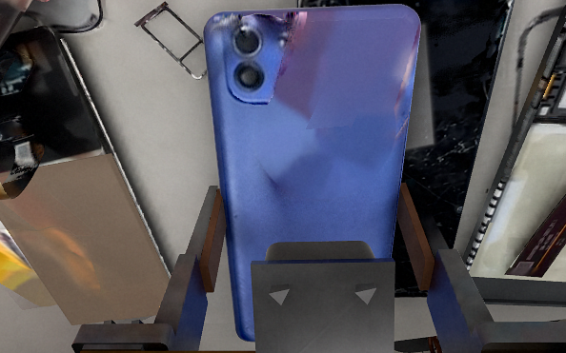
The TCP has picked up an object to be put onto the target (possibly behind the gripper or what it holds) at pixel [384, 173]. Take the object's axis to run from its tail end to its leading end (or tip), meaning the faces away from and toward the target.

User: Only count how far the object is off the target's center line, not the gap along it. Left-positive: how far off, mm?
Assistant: 35.2 mm

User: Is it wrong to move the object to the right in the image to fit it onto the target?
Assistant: No

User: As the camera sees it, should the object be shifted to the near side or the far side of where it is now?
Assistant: the near side

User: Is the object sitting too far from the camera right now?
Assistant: Yes

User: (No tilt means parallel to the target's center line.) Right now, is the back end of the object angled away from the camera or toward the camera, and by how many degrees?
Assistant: Toward the camera, 3.7 degrees

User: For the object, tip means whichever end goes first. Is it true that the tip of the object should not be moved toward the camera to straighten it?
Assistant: No
